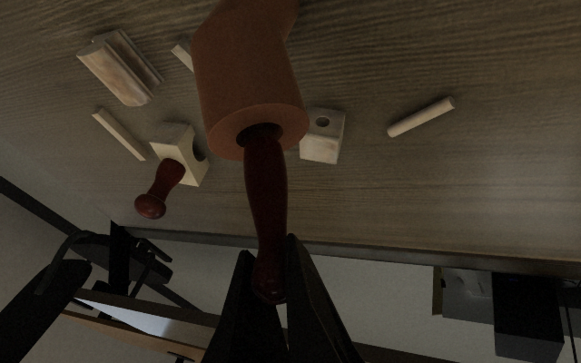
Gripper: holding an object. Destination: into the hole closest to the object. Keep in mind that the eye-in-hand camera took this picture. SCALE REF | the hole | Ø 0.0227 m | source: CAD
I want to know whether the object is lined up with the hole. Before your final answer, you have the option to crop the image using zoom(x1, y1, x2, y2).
zoom(130, 60, 370, 300)
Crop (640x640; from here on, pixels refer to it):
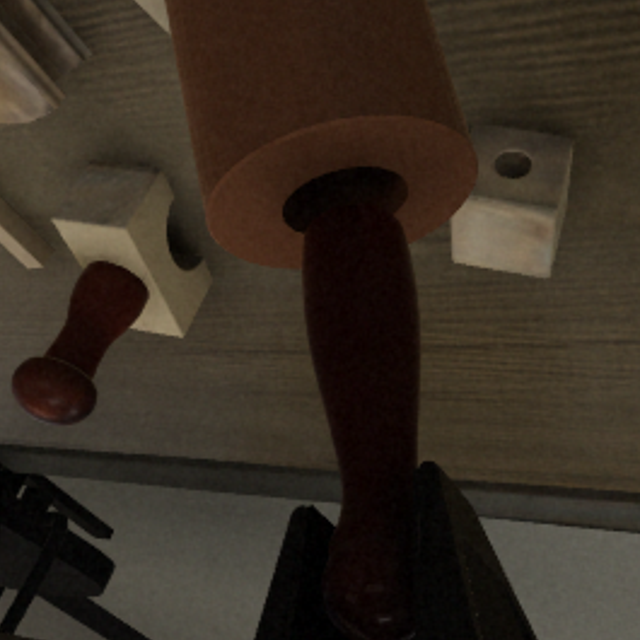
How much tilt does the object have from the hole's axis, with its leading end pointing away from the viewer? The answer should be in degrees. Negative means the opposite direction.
+16
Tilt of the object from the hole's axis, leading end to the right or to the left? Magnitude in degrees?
6° right
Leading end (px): [354, 237]
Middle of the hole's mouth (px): [346, 203]
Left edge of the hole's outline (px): [283, 218]
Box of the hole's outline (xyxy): [282, 166, 408, 236]
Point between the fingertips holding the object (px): [388, 505]
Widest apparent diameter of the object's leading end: 102 px
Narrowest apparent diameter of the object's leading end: 70 px
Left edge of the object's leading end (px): [304, 245]
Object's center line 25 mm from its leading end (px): [365, 352]
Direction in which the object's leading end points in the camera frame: [-0.12, -0.78, 0.61]
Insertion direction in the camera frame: [-0.25, -0.90, 0.37]
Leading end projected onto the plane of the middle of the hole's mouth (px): [346, 204]
